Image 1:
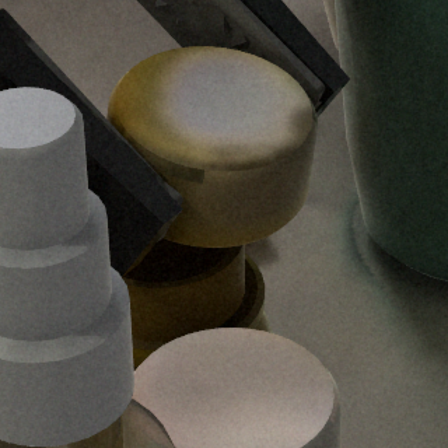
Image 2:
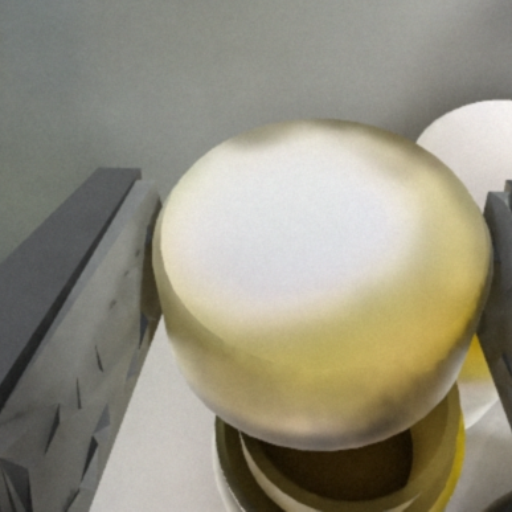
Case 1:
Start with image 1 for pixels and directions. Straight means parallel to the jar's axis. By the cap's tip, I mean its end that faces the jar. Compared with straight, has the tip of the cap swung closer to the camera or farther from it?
farther

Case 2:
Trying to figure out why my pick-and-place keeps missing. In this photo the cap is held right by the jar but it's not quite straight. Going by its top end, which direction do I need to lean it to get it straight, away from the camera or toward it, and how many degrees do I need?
Away from the camera, 4.6°

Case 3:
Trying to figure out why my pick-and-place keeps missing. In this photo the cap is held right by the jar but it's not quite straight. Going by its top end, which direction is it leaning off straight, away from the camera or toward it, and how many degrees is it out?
Toward the camera, 4.6°

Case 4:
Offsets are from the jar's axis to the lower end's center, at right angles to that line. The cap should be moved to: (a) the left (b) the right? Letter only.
a

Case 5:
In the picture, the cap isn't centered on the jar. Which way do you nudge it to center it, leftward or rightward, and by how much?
Leftward, 7.0 mm

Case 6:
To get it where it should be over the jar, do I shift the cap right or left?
left

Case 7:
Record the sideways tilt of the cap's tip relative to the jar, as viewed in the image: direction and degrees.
Left, 6.9°

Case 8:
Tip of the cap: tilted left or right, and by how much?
Left by 6.9°

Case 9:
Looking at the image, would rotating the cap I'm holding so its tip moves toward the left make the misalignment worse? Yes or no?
Yes
